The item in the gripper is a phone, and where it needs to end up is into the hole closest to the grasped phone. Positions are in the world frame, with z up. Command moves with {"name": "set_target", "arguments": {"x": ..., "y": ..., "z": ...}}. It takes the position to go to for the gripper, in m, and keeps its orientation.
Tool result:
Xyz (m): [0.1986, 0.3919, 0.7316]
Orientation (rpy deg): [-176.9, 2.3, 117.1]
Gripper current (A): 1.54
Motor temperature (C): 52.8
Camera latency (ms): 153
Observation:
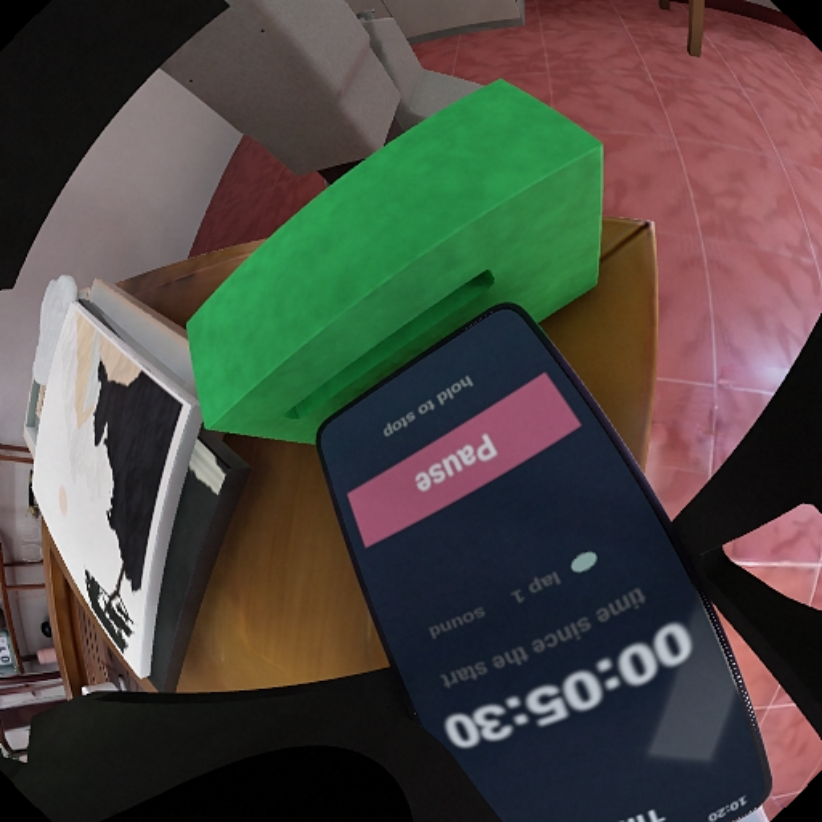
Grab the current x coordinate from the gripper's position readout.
0.1986 m
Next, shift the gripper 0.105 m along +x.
{"name": "set_target", "arguments": {"x": 0.3036, "y": 0.3919, "z": 0.7316}}
